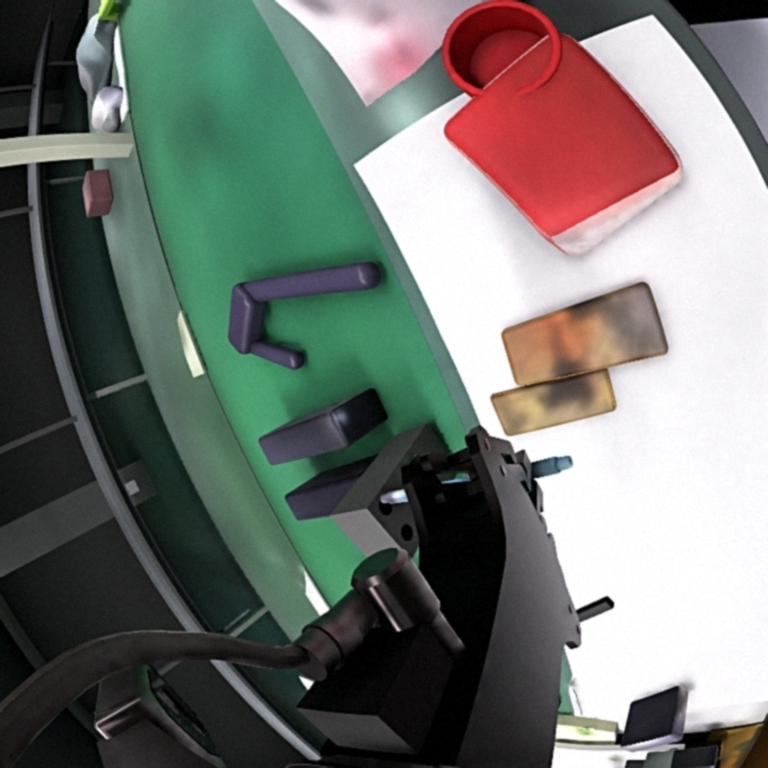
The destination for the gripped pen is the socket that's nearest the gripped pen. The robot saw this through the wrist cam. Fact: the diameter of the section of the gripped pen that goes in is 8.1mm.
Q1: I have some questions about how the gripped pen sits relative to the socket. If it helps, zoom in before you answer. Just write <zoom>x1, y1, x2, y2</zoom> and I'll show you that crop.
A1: <zoom>350, 460, 450, 560</zoom>
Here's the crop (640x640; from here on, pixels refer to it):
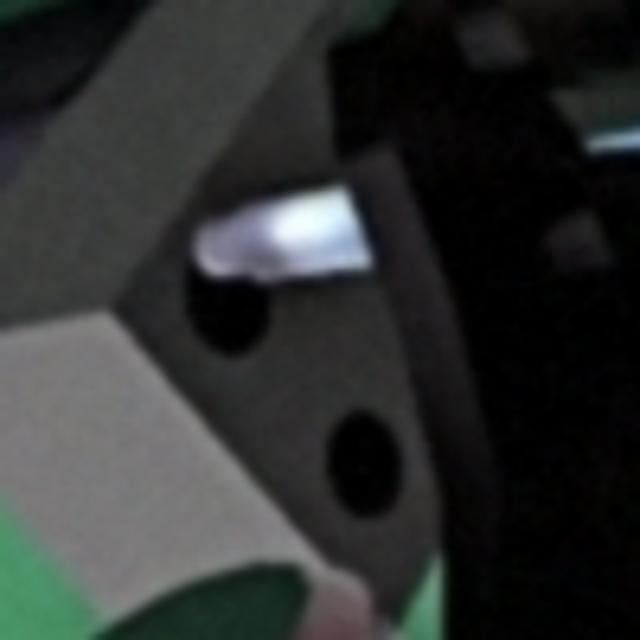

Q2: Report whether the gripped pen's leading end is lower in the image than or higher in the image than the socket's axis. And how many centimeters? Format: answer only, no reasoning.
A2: higher, 0.58 cm

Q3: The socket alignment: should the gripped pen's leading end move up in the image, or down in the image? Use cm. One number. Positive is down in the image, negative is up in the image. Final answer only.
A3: 0.58

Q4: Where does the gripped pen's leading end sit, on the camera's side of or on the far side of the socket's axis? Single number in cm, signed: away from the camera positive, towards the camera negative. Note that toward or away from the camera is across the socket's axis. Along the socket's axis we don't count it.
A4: -0.42

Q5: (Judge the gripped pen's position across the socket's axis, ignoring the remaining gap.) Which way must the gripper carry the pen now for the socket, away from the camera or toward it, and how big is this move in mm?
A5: Away from the camera, 4.2 mm.

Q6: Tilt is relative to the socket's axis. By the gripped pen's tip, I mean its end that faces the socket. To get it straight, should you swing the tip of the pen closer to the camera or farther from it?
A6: closer

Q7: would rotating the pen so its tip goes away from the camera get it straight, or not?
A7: no
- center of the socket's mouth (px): x=228, y=300
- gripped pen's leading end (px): x=216, y=247
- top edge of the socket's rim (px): x=215, y=243
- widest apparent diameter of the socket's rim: 115 px
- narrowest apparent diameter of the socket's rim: 83 px
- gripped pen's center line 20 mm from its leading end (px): x=343, y=228
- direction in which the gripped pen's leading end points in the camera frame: [-0.62, 0.32, 0.71]
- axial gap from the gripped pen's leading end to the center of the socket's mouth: 0.44 cm
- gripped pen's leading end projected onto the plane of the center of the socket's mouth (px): x=188, y=253
